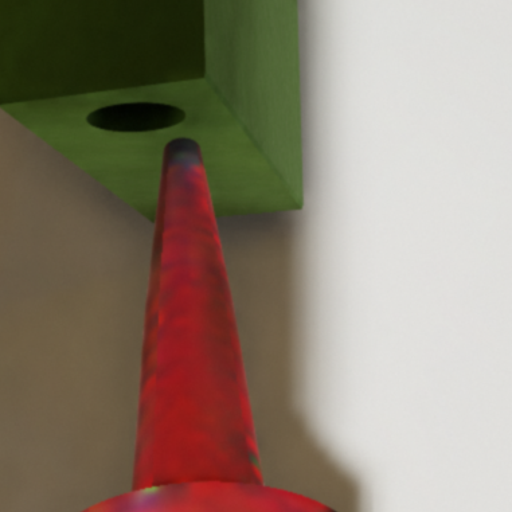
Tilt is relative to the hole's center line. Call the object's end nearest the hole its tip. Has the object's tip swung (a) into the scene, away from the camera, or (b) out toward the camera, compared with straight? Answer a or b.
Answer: a
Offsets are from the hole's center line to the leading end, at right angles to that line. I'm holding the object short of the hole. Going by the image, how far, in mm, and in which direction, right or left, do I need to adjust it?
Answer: 4.3 mm, left
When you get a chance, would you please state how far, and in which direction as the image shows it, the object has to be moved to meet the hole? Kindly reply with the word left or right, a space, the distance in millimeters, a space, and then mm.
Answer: left 4.3 mm
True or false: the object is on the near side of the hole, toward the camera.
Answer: False
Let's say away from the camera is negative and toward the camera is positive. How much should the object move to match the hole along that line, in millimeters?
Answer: +1.8 mm
